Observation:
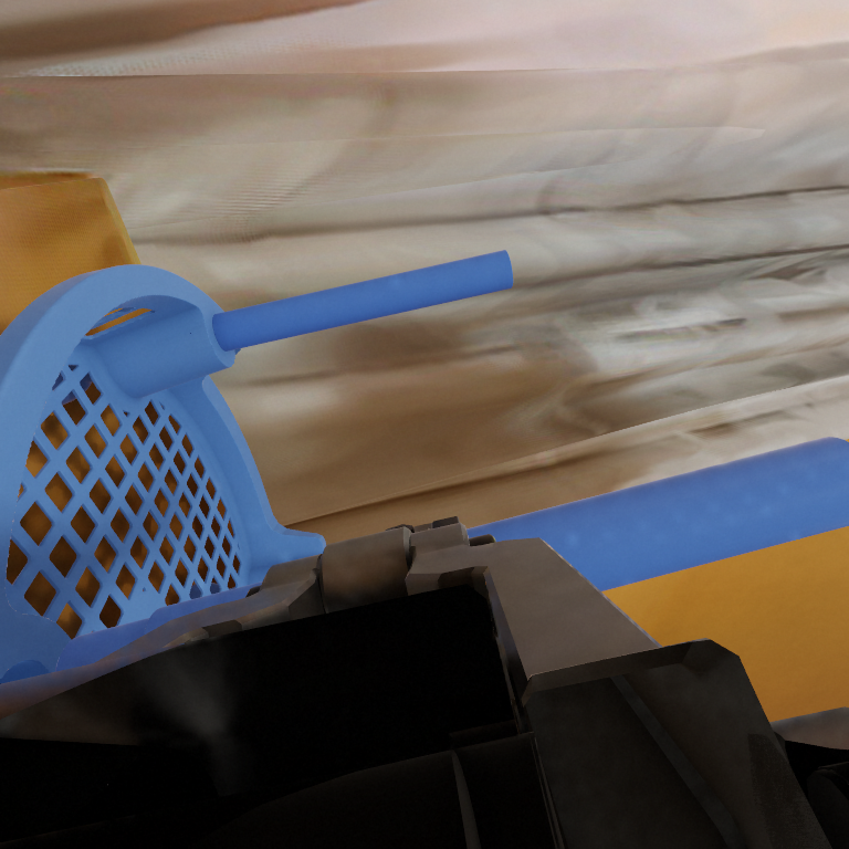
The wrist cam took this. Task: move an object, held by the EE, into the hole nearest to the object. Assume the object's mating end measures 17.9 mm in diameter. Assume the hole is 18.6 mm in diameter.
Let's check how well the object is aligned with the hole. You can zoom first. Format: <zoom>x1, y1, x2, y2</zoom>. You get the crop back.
<zoom>0, 580, 200, 780</zoom>
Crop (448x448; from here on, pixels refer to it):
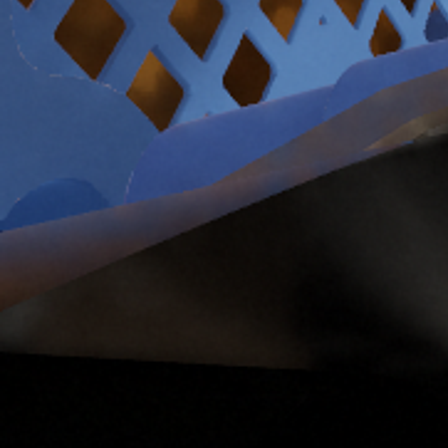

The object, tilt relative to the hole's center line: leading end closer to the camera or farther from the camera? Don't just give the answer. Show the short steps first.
If it were straight, the object would be seen about 55° from end-on
It's seen about 57° from end-on
Its back end leans 57 - 55 = 2° farther from the camera, so its leading end points closer to the camera
Answer: closer

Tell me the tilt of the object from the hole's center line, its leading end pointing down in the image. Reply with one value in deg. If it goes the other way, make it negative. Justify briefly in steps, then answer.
Leading end at (175, 219)
10 mm back along its center line: (274, 193)
If it were straight, that would be at (272, 197)
The difference has a component of 4.1 px up in the image
At about 10.65 px/mm, that's 4.1 / 10.65 = 0.4 mm
Its back end leans asin(0.4 / 10) = 2° that way, so its leading end points down in the image
Answer: +2
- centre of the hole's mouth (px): (56, 279)
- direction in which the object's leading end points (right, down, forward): [-0.97, 0.24, -0.05]
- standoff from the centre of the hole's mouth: 12.2 mm
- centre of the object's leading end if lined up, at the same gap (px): (175, 253)
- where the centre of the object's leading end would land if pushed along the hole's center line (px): (58, 245)
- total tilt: 3°
